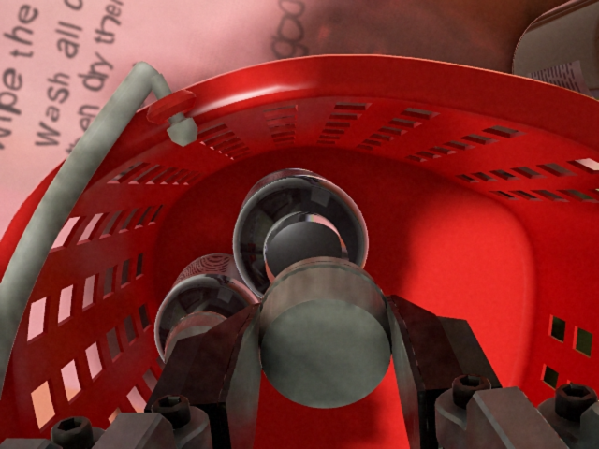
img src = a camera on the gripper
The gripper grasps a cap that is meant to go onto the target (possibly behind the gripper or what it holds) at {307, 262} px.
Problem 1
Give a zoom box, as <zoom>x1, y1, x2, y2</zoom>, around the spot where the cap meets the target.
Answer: <zoom>180, 140, 450, 410</zoom>
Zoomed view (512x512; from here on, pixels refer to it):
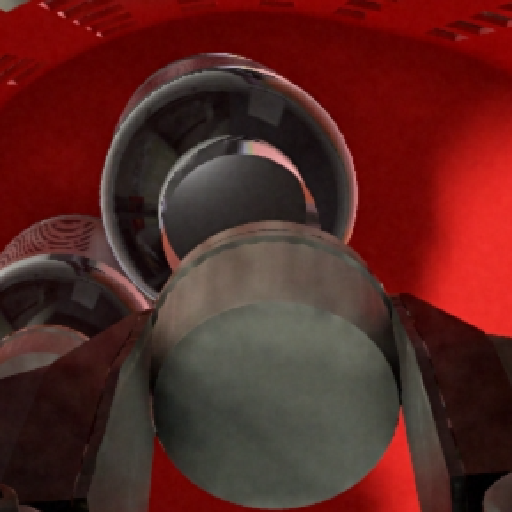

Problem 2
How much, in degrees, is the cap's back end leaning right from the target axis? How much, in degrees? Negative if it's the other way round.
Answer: -4

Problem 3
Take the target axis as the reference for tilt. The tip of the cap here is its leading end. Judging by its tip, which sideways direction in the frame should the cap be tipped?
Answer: Left

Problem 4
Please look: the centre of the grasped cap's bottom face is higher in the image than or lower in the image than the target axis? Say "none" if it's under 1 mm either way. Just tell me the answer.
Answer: Lower

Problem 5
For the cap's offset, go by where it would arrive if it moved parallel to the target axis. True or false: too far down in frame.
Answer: True

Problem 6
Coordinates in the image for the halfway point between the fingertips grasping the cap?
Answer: (273, 326)

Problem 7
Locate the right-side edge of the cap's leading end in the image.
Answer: (388, 325)

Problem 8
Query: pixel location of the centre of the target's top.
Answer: (241, 232)

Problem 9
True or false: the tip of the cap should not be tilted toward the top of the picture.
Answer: True

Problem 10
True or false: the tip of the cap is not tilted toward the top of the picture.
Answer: False

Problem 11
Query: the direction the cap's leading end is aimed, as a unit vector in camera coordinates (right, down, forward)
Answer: [0.01, -0.40, 0.92]

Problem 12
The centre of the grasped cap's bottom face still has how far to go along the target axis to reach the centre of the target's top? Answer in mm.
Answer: Unclear when looking along the axis: about 7 to 26 mm. A side view would settle it.

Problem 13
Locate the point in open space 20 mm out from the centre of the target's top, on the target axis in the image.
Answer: (251, 260)

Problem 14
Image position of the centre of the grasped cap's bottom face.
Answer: (272, 322)

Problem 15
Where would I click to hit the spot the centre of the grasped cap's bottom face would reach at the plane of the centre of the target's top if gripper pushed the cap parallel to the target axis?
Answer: (261, 290)

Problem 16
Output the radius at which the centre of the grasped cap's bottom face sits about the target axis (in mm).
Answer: 8.6 mm
